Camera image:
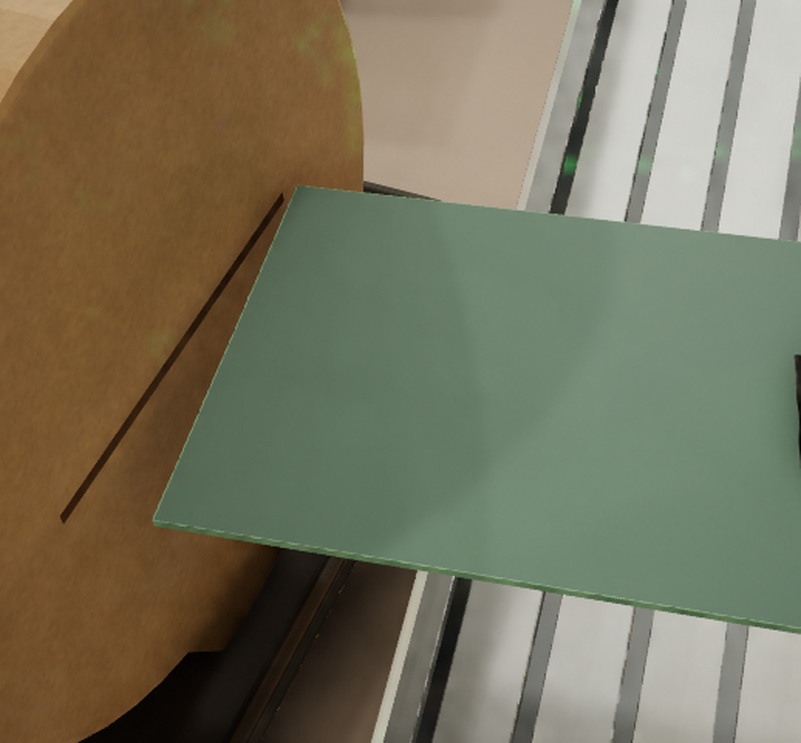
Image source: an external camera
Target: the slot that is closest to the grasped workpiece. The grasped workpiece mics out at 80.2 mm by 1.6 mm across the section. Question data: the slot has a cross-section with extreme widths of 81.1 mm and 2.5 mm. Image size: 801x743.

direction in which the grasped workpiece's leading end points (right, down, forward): [-0.97, -0.13, 0.22]
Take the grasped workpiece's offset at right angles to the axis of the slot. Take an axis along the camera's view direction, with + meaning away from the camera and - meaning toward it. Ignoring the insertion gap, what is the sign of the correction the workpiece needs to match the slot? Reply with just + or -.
+
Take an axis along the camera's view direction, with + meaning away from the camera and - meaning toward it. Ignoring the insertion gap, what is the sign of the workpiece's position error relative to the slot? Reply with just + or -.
-
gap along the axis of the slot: 11 mm
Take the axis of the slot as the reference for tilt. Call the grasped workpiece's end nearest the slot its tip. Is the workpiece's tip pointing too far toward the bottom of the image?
Yes
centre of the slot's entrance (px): (181, 345)
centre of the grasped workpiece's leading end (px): (231, 340)
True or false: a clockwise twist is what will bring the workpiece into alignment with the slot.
False
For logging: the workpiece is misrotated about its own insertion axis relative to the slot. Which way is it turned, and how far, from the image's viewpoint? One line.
clockwise 2 degrees
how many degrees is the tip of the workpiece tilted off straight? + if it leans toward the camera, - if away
+5°
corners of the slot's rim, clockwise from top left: (282, 191), (284, 200), (63, 524), (59, 516)
